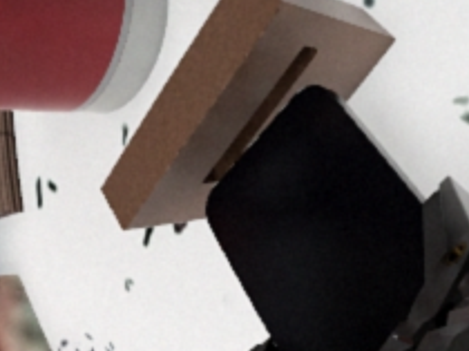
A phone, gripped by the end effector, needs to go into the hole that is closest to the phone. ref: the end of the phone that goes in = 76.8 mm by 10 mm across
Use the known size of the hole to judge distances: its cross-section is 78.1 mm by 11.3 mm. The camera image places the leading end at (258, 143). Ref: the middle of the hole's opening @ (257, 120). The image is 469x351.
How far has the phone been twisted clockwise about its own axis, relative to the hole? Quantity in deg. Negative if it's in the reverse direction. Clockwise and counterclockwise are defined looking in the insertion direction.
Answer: 5
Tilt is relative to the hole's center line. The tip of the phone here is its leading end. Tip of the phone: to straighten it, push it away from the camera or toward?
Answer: Toward
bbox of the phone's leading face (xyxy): [207, 85, 311, 194]
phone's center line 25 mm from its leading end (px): (288, 190)
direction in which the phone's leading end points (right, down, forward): [-0.45, -0.61, 0.65]
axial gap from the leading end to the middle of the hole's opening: 8.9 mm
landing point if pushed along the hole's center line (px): (246, 128)
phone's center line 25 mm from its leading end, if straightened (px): (294, 189)
